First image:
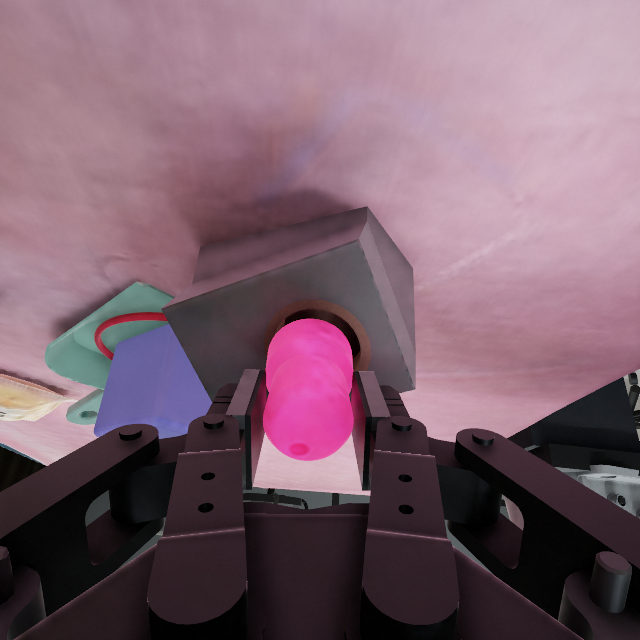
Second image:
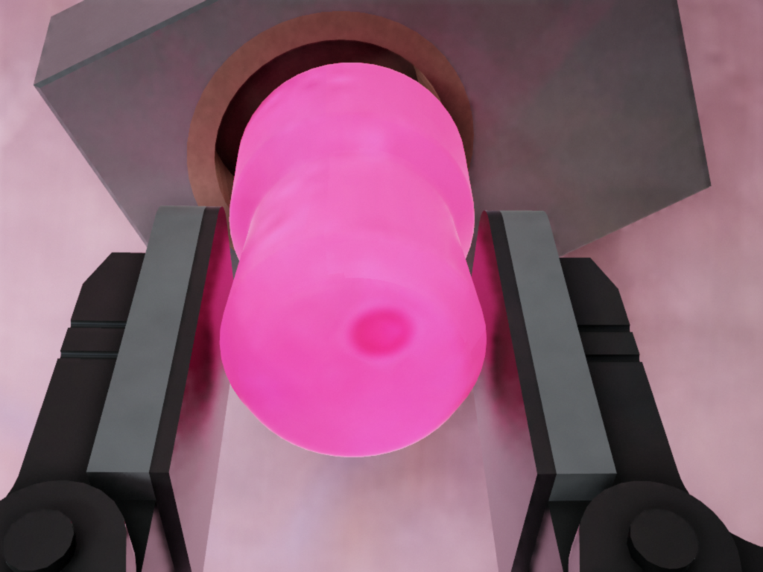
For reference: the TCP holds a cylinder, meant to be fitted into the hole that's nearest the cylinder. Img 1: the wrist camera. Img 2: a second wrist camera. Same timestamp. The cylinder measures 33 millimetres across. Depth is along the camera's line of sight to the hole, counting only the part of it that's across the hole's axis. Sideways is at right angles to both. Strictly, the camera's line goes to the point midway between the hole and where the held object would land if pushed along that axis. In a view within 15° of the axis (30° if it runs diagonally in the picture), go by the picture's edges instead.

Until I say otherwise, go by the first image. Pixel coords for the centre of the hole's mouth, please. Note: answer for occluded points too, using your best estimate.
[316, 349]
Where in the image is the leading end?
[310, 354]
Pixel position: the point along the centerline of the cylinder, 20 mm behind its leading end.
[309, 381]
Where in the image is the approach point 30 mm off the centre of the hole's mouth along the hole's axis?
[299, 389]
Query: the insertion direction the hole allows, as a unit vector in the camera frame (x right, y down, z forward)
[0.18, -0.40, 0.90]
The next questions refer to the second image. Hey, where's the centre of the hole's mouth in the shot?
[334, 156]
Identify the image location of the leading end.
[351, 166]
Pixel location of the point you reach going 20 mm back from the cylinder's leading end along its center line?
[352, 235]
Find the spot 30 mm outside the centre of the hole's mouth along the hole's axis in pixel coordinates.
[378, 261]
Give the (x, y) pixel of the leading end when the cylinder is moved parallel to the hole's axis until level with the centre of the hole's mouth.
[346, 154]
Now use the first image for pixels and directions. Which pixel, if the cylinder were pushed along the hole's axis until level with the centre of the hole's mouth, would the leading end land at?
[312, 349]
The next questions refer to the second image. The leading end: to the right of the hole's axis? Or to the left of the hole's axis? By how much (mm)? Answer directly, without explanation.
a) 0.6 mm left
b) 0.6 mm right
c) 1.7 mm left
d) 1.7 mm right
d
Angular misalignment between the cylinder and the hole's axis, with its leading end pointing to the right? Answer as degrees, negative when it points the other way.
10
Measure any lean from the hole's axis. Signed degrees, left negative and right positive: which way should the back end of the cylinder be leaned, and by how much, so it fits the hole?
+10°
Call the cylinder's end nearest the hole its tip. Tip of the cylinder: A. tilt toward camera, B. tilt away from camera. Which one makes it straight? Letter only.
A
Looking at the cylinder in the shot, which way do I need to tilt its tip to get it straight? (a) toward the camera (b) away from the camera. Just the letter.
a
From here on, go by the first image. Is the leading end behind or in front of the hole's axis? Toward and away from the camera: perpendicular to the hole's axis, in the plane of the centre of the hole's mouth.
Behind
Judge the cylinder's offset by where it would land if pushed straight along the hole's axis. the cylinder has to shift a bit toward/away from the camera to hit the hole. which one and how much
toward, 0.8 mm
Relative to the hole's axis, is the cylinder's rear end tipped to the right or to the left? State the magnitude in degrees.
Right, 10°
